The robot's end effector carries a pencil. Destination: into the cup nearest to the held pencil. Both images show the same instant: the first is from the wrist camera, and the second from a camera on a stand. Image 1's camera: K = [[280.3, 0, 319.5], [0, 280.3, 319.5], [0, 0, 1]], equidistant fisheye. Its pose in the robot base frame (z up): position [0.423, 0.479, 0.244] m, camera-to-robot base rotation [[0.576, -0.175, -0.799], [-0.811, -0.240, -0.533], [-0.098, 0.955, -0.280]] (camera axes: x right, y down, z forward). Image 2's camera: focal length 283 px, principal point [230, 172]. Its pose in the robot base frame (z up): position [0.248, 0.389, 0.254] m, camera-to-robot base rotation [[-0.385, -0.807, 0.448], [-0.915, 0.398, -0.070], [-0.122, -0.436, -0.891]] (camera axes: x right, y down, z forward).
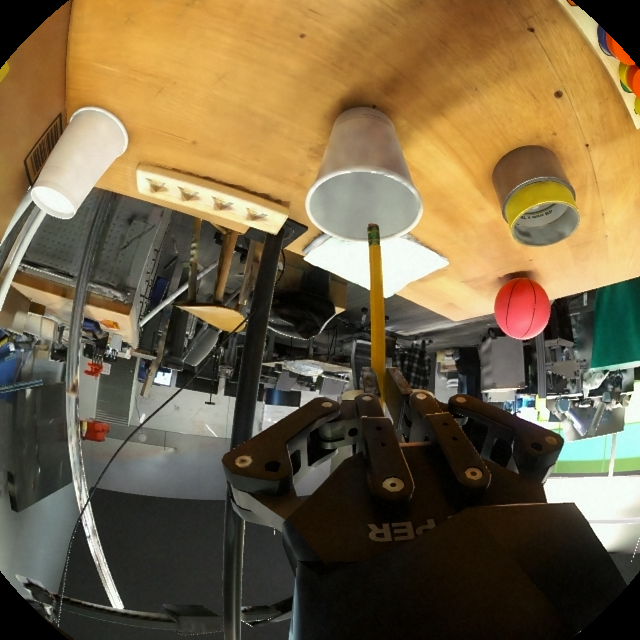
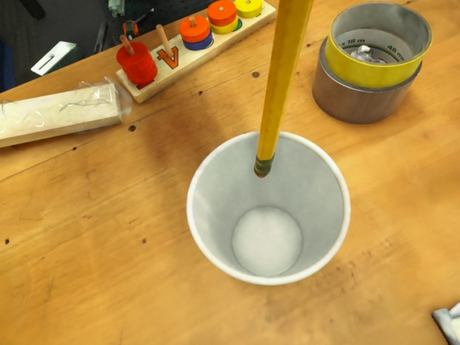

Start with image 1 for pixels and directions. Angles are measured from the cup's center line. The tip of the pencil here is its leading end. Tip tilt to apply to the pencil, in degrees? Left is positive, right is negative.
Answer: -4°
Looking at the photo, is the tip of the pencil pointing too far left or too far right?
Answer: It's pointing too far left.
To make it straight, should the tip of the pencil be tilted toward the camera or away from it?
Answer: The tip should be tilted 6° away from the camera.
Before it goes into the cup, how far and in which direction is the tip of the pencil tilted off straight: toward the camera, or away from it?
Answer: 6° toward the camera
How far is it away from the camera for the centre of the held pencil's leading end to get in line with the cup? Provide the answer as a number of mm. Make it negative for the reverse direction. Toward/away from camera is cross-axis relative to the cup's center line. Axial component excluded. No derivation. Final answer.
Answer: 4.3
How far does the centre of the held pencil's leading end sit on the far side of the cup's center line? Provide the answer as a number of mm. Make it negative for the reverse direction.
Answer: -4.3
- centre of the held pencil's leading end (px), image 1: [373, 223]
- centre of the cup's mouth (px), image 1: [363, 211]
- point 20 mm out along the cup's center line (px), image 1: [363, 233]
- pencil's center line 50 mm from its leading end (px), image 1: [376, 290]
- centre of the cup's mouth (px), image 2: [265, 197]
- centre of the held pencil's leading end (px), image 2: [262, 172]
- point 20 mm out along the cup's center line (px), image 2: [265, 182]
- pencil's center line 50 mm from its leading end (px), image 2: [275, 108]
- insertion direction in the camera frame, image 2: [0.12, 0.44, 0.89]
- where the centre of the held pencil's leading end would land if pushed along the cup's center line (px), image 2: [262, 184]
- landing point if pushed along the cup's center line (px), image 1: [373, 208]
